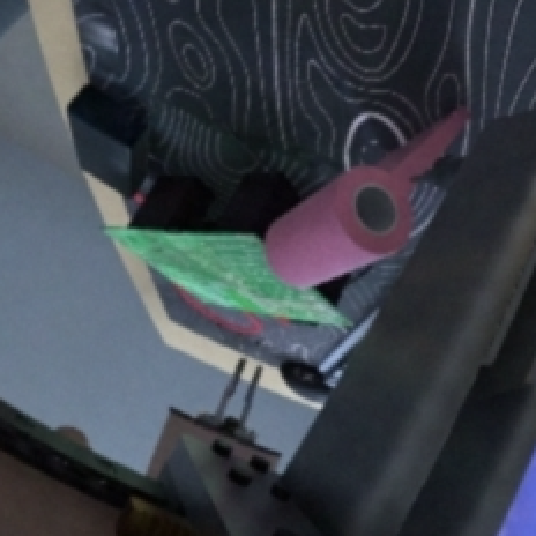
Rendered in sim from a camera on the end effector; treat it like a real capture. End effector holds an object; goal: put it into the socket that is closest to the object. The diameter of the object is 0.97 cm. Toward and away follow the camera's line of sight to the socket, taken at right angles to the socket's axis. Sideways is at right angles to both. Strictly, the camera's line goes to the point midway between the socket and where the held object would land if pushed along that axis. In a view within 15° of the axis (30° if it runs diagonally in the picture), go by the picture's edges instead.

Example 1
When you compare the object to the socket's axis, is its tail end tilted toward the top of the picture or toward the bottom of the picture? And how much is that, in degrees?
Down, 11.6 degrees

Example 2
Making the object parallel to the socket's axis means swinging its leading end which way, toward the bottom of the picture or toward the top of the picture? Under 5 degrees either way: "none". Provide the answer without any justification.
Down

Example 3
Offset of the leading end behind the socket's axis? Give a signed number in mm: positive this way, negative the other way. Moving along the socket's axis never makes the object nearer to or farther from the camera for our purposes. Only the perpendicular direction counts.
-1.1

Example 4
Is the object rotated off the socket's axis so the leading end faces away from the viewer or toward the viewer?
Away

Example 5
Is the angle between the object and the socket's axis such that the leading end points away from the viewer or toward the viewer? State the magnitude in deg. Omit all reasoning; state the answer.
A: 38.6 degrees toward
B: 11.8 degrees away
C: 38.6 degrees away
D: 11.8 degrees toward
B

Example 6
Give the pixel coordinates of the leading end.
(408, 180)

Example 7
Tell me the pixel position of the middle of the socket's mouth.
(376, 209)

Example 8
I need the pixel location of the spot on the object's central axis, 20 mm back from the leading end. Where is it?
(451, 173)

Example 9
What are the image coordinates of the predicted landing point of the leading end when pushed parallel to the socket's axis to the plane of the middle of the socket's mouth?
(369, 202)

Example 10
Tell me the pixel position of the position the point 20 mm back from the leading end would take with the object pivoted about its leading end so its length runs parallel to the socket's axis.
(454, 153)
